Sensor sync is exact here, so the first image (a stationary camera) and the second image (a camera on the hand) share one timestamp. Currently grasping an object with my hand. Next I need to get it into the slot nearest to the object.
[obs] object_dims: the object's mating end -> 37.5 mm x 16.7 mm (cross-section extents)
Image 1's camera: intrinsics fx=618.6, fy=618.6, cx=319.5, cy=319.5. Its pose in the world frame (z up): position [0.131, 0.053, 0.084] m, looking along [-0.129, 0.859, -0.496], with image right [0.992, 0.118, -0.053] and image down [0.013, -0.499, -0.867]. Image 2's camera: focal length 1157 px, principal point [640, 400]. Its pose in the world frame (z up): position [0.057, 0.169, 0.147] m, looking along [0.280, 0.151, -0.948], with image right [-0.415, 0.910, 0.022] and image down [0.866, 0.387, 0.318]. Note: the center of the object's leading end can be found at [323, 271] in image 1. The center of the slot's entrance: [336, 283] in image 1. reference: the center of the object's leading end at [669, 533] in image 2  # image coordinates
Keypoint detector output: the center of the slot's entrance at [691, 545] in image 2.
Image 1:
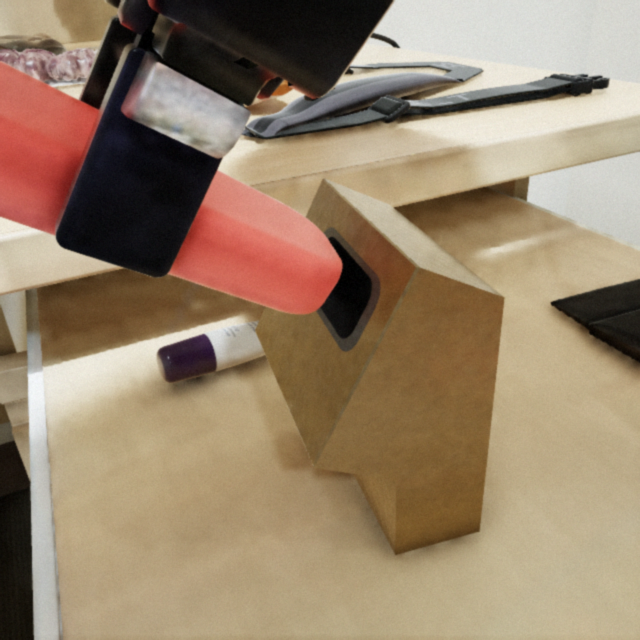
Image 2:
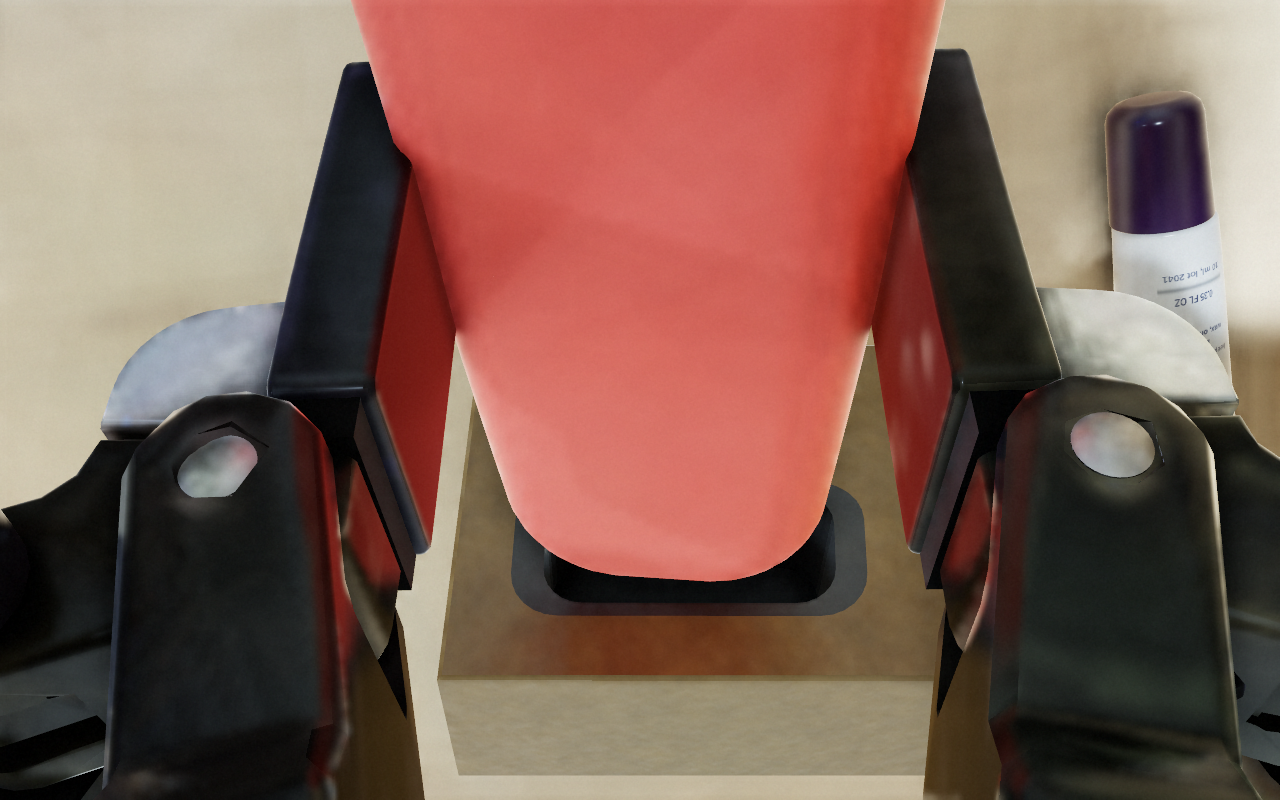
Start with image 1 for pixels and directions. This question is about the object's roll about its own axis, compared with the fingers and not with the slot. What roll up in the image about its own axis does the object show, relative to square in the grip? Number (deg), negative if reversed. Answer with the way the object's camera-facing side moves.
-5

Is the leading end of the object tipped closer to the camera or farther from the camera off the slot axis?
Farther

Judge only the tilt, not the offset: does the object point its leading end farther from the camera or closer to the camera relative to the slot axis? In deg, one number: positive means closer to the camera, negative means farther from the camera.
-5

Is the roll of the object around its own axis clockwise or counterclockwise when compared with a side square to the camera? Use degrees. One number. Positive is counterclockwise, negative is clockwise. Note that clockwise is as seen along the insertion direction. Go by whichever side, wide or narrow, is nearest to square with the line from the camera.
-20

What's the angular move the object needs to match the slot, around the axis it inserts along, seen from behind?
6 degrees counterclockwise

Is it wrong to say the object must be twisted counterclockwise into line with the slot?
No

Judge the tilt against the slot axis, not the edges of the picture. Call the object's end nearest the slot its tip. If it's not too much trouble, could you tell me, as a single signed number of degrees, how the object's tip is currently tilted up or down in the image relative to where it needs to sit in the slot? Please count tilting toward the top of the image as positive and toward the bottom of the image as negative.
-4°

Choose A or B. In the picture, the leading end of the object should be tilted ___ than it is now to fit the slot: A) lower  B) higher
B

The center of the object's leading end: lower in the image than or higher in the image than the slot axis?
Higher

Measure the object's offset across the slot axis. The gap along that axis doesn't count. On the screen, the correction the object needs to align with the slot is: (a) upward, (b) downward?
(b) downward

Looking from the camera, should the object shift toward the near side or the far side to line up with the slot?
Far side
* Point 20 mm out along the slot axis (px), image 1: [271, 263]
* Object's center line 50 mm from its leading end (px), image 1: [144, 195]
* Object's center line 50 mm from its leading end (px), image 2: [658, 253]
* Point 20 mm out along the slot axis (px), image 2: [699, 446]
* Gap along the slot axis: 6.7 mm
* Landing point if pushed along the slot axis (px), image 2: [668, 564]
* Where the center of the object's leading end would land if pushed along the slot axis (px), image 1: [344, 278]

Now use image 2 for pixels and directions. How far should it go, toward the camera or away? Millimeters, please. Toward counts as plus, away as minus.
-3.4 mm

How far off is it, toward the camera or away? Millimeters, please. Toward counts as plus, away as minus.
+3.4 mm
